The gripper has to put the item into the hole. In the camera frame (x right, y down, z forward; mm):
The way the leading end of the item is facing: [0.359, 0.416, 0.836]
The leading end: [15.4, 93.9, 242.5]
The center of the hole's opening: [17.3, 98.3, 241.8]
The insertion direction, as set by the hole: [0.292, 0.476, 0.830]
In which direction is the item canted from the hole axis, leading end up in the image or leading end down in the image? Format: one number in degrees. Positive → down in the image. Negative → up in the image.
-3
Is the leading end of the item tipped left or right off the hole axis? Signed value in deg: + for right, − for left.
4
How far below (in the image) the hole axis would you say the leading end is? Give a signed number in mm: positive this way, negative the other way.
-4
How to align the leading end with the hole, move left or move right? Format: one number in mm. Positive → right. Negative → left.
1
